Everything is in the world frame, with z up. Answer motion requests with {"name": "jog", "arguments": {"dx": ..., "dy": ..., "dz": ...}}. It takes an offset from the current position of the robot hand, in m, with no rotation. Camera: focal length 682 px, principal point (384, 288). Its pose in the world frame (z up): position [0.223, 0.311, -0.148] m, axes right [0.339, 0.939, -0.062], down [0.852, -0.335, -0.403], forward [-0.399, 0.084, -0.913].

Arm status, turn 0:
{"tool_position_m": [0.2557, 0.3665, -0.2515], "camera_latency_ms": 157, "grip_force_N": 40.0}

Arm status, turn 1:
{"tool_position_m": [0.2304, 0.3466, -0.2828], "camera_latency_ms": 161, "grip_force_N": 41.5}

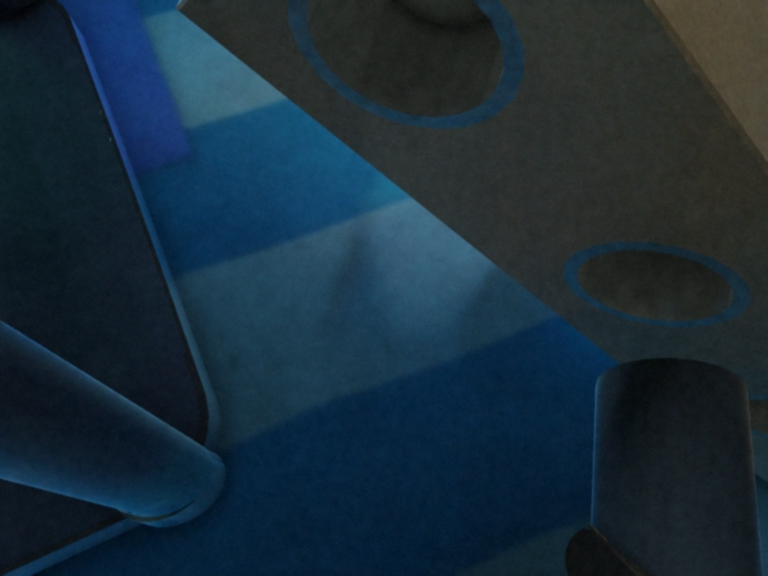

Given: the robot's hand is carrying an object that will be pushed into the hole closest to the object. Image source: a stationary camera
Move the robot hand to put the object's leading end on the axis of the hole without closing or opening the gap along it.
{"name": "jog", "arguments": {"dx": -0.0045, "dy": -0.0058, "dz": 0.0037}}

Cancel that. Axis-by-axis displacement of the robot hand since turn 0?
[-0.0253, -0.0199, -0.0313]
